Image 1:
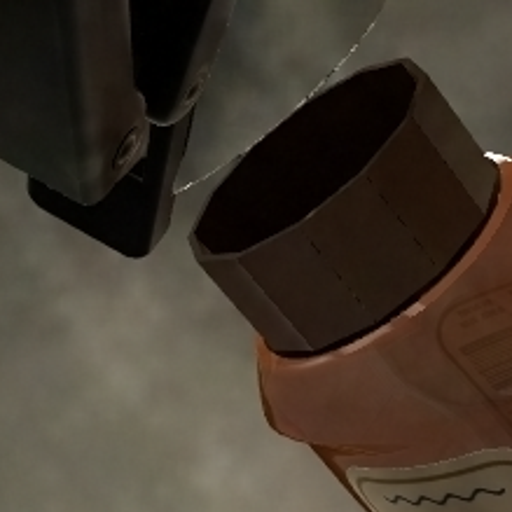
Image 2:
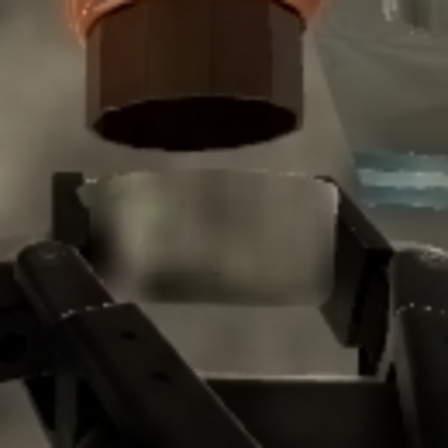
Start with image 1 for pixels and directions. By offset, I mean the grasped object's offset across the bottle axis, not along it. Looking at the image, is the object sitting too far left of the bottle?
No
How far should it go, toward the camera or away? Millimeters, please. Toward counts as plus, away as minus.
-3.2 mm
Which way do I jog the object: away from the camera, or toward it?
away
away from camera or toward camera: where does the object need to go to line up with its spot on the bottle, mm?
away from camera, 3.2 mm
